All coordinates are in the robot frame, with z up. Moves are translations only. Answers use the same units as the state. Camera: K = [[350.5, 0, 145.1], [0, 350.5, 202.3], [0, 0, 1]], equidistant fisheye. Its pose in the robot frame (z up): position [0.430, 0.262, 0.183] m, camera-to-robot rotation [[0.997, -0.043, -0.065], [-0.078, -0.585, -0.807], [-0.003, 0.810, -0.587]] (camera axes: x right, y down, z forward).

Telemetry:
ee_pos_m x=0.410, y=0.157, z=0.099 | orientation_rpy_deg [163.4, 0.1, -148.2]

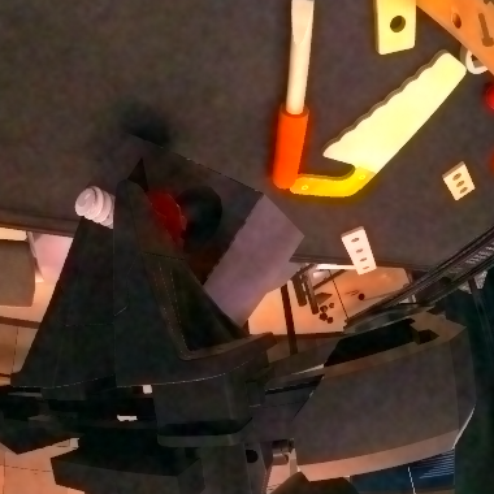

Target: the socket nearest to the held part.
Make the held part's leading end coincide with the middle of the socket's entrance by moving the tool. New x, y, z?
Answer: x=0.423, y=0.158, z=0.092

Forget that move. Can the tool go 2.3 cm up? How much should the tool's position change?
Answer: x=0.000, y=0.000, z=0.023
